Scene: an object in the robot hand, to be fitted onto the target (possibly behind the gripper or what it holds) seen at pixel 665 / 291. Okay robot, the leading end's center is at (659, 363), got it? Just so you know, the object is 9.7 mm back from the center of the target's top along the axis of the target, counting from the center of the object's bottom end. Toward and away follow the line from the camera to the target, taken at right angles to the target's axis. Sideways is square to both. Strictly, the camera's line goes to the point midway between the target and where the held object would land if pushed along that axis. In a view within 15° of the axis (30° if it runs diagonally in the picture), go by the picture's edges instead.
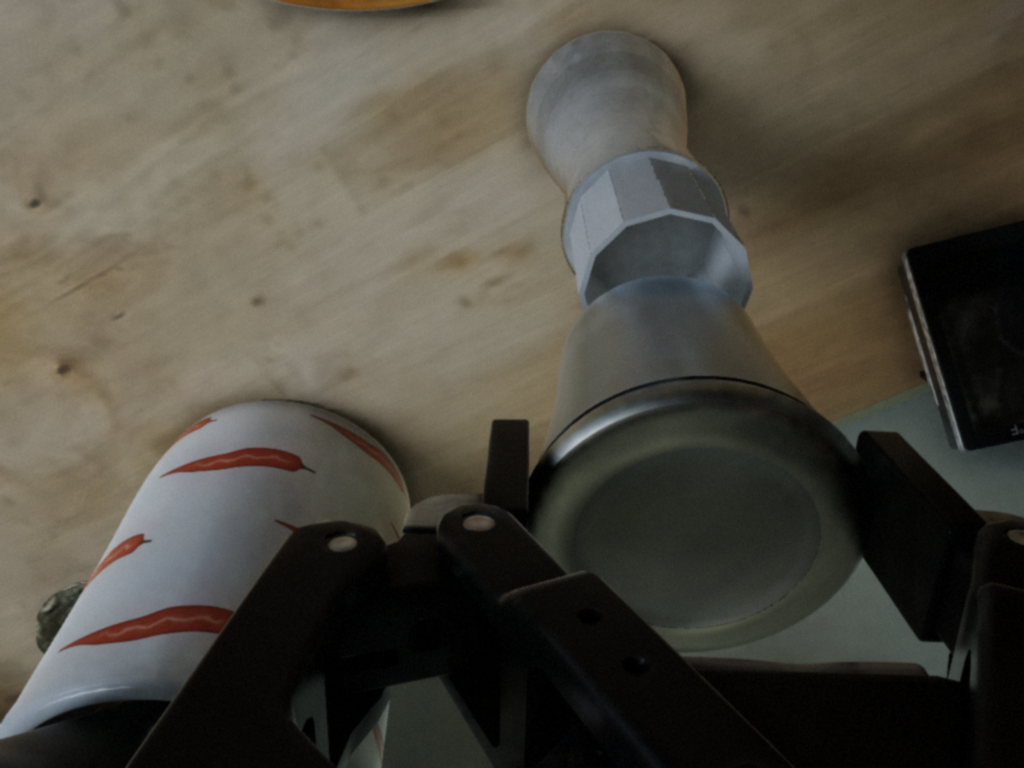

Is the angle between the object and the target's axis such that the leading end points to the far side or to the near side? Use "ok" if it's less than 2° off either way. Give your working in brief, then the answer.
Leading end at (659, 363)
50 mm back along its center line: (685, 497)
If it were straight, that would be at (696, 492)
The difference has a component of 2.7 px to the far side
At about 3.97 px/mm, that's 2.7 / 3.97 = 0.7 mm
Its tail end leans asin(0.7 / 50) = 1° that way, so its leading end points to the near side
=> ok

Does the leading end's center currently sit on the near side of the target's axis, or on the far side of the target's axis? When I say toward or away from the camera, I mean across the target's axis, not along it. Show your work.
Leading end at (659, 363), target at (665, 291)
Gap along the axis ≈ 9.7 mm
Pushed straight on, it lands at (654, 343)
Its miss has a component of 46.3 px to the far side
Scale that way ≈ 3.51 px/mm
Offset = 46.3 / 3.51 = 13.2 mm
=> Far side

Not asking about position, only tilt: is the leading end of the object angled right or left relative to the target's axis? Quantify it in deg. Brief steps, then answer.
Leading end at (659, 363)
50 mm back along its center line: (685, 497)
If it were straight, that would be at (696, 492)
The difference has a component of 11.7 px left
At about 5.18 px/mm, that's 11.7 / 5.18 = 2.3 mm
Its tail end leans asin(2.3 / 50) = 3° that way, so its leading end points right
=> Right, 3°
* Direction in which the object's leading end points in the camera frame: [0.04, -0.55, 0.84]
